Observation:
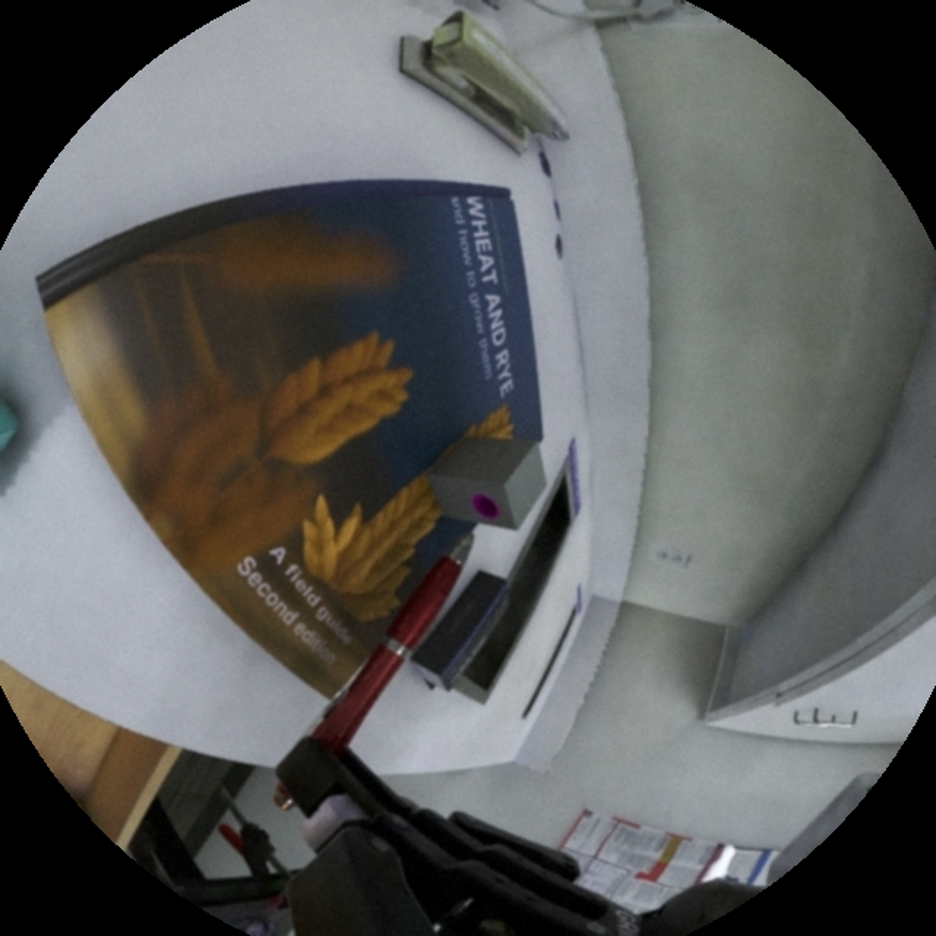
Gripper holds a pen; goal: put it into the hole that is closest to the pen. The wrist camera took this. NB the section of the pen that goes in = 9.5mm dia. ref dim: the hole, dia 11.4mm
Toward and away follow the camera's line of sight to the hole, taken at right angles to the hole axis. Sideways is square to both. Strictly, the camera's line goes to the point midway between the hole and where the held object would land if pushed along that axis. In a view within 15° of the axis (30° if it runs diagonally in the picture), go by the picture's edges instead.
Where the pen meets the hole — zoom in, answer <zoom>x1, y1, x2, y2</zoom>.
<zoom>380, 450, 540, 610</zoom>
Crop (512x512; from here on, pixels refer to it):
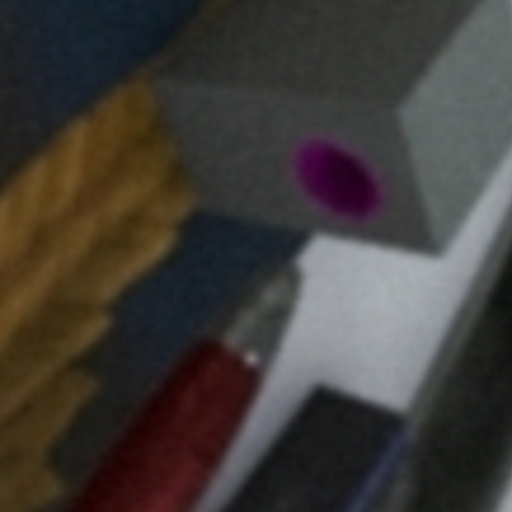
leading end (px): [291, 266]
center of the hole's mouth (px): [337, 180]
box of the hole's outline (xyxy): [301, 147, 374, 212]
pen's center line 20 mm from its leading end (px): [209, 392]
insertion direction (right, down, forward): [0.52, -0.56, 0.64]
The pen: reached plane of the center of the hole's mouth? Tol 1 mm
no
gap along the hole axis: 15.4 mm
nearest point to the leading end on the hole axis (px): [278, 256]
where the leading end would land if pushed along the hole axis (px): [350, 190]
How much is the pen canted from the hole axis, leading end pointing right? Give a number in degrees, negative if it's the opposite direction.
-4.6
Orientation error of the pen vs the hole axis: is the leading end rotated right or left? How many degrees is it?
left, 4.6°
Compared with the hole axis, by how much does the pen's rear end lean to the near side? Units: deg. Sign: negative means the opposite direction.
-8.0
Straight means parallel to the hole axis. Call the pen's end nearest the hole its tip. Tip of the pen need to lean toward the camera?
No
